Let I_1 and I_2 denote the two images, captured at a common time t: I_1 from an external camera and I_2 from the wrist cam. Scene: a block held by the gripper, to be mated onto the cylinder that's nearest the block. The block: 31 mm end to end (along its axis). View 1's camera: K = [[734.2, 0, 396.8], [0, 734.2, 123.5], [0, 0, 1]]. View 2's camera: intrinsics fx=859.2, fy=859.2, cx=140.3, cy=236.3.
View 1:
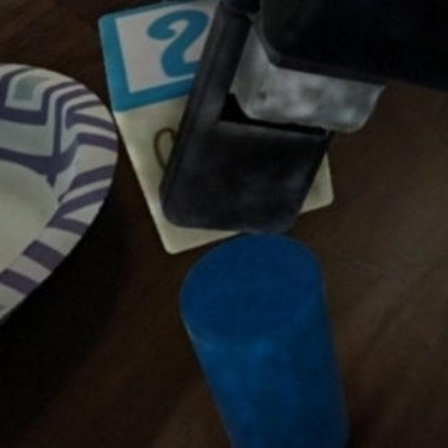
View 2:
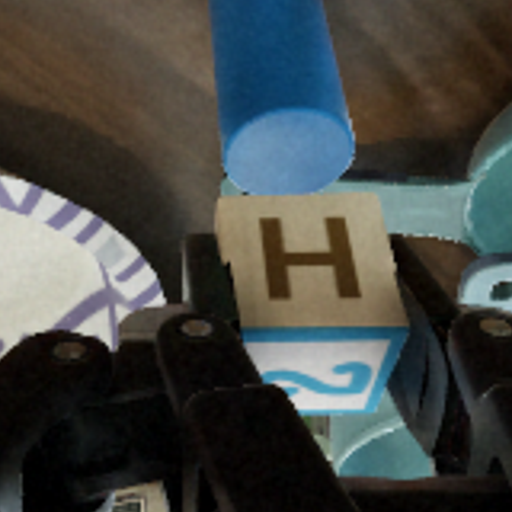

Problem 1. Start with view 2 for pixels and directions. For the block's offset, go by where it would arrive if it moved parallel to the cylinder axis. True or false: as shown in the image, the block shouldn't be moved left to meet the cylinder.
True
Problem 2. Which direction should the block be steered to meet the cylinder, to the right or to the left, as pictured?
It should be steered to the right.
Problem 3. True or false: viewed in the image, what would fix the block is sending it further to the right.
True
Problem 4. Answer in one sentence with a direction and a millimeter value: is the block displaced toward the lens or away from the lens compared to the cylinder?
It is displaced 3 mm toward the lens.
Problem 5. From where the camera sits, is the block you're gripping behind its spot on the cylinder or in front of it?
In front
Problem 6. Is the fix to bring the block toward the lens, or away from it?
Away from the lens, 3 mm.
